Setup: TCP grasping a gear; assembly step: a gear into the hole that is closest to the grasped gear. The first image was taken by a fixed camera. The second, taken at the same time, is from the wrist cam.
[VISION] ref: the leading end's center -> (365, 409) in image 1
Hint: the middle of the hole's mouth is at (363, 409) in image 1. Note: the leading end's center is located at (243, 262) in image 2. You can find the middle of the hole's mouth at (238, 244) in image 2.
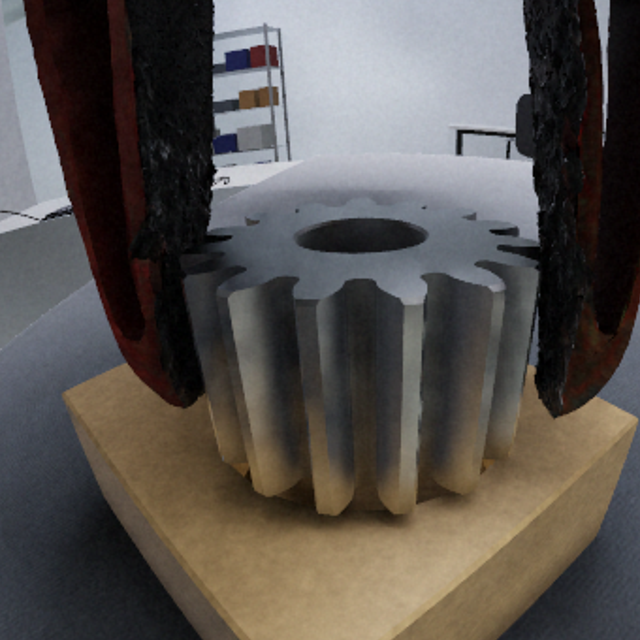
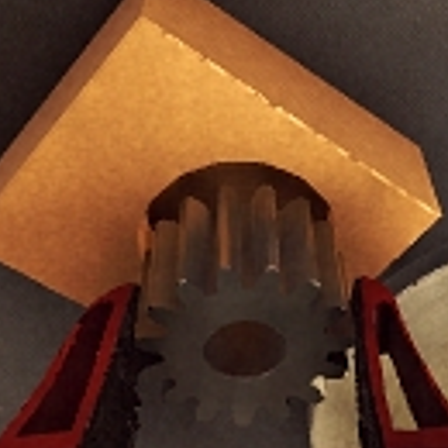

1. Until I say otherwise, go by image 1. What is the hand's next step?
Shift the gear 3.2 mm farther from the camera. Then push it straight in.
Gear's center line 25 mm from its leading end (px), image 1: (360, 235)
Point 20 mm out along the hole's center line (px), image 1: (358, 281)
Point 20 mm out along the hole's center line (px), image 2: (239, 309)
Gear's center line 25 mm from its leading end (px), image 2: (245, 350)
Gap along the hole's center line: 2.1 mm
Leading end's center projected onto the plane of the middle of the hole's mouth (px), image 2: (243, 255)
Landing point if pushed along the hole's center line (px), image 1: (365, 421)
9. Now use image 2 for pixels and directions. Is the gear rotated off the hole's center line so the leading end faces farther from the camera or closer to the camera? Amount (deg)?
Closer, 1°
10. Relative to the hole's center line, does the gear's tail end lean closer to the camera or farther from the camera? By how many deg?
Farther, 1°
